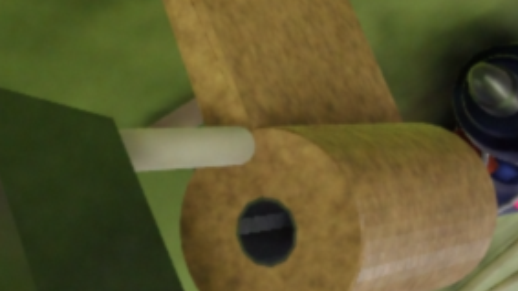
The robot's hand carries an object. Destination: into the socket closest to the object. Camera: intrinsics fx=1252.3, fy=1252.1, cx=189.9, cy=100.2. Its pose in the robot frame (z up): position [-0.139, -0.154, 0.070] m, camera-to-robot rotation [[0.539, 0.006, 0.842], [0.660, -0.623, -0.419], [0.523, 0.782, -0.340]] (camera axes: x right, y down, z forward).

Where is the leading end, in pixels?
(242,145)
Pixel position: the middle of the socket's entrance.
(266,231)
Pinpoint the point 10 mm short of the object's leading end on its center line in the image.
(186,147)
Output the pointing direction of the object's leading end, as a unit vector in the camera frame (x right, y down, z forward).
[0.62, 0.00, 0.78]
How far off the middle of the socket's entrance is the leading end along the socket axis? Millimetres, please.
1.7 mm
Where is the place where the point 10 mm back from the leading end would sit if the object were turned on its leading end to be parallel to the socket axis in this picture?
(194,147)
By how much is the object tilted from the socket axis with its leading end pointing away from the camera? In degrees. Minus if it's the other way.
-6
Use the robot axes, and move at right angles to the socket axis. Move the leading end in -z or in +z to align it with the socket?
+z
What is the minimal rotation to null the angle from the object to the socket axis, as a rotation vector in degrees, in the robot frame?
[0, 3, -5]
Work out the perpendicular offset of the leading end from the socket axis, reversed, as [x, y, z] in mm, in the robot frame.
[0.0, -4.4, 8.9]
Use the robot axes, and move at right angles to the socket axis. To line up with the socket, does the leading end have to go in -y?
yes
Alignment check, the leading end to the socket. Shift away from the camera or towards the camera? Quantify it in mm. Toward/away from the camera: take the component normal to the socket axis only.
0.8 mm towards
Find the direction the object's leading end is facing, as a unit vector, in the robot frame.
[0.99, 0.08, 0.06]
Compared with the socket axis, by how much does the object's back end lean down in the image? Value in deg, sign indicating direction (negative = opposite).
-1
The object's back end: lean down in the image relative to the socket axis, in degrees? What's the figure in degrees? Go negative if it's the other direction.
-1
